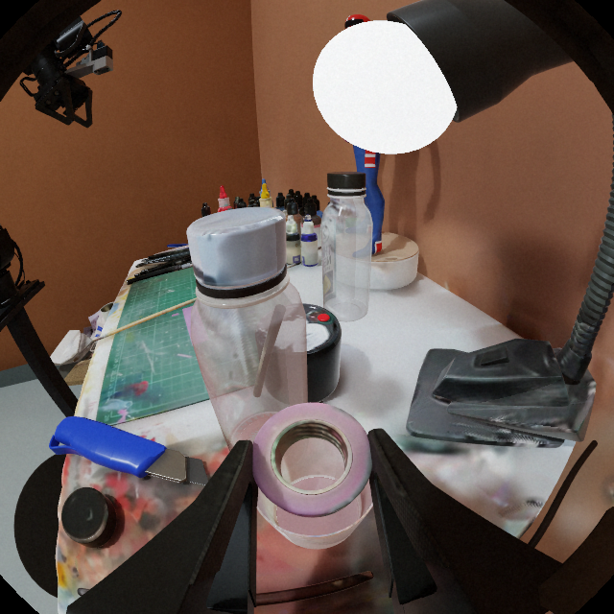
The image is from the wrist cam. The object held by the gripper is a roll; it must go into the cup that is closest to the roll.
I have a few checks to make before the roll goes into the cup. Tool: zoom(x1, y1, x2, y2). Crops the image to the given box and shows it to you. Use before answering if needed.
zoom(200, 344, 470, 614)
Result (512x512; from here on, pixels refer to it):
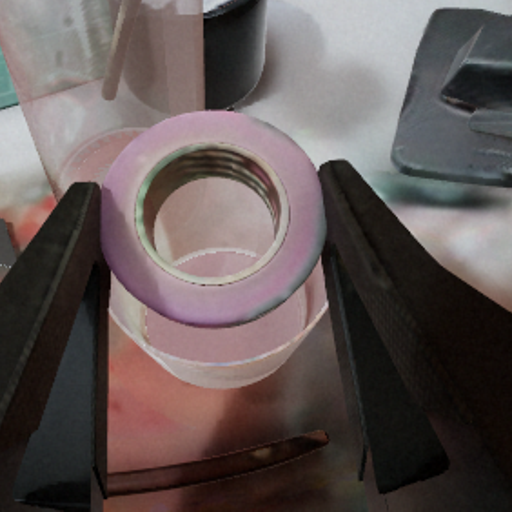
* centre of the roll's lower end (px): (213, 231)
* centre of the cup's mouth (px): (217, 249)
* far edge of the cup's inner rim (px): (209, 153)
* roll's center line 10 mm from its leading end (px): (212, 220)
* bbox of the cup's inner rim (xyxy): [97, 153, 338, 361]
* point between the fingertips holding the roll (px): (210, 192)
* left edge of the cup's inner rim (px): (95, 253)
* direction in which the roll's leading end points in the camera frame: [0.04, 0.71, 0.70]
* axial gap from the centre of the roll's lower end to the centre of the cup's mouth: 7 mm
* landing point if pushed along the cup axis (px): (214, 244)
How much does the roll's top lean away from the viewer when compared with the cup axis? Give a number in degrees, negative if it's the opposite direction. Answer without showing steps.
-13
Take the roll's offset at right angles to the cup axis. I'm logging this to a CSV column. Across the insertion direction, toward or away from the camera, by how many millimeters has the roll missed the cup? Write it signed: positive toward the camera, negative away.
-1
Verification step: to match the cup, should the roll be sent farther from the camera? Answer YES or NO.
NO
